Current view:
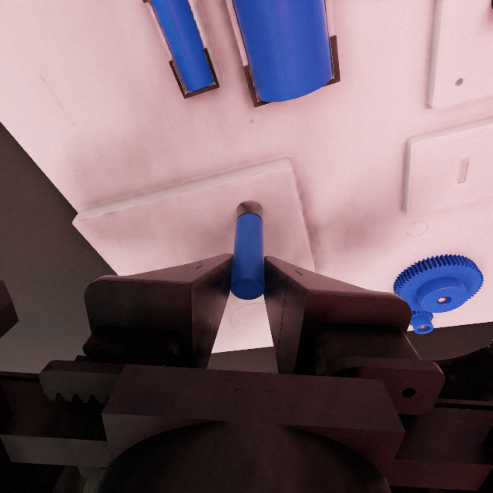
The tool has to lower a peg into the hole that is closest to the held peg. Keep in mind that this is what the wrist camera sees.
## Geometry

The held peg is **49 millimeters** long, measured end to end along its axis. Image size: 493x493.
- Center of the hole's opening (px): x=249, y=211
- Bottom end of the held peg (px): x=249, y=222
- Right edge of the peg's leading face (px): x=263, y=223
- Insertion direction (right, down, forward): [0.04, -0.69, 0.72]
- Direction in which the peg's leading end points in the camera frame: [0.02, -0.69, 0.73]
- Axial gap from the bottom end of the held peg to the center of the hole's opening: 16.4 mm
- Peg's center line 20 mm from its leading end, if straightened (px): x=248, y=246
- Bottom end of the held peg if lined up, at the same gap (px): x=248, y=228
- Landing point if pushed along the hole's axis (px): x=250, y=205
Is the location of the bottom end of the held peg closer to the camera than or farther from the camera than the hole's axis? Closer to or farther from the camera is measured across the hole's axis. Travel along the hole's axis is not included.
Closer
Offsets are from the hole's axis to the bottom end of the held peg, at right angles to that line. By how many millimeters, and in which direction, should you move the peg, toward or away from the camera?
4.8 mm away from the camera
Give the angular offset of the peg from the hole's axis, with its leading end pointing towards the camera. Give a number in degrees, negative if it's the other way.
0
